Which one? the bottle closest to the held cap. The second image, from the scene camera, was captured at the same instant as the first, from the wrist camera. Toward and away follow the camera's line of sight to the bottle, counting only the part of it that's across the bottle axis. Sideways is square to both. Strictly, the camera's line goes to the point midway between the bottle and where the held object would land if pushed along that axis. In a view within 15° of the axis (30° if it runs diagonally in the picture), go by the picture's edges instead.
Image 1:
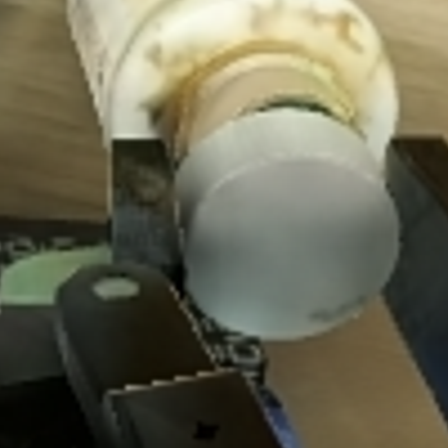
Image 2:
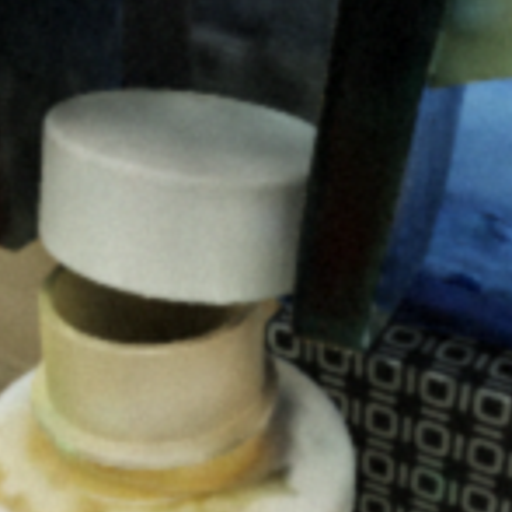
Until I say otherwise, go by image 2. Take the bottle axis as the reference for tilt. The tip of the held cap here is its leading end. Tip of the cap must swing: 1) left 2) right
2
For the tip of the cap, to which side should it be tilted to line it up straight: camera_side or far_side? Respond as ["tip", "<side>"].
["tip", "far_side"]
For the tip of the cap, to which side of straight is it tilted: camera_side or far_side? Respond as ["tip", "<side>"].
["tip", "camera_side"]
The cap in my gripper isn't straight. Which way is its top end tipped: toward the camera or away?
Away from the camera.
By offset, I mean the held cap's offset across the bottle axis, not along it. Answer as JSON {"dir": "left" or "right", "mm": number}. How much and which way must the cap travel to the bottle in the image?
{"dir": "left", "mm": 3.6}
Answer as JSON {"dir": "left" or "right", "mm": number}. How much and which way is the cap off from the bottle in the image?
{"dir": "right", "mm": 3.6}
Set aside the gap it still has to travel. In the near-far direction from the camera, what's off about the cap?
It's too far from the camera.
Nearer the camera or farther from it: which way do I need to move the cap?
Nearer the camera.
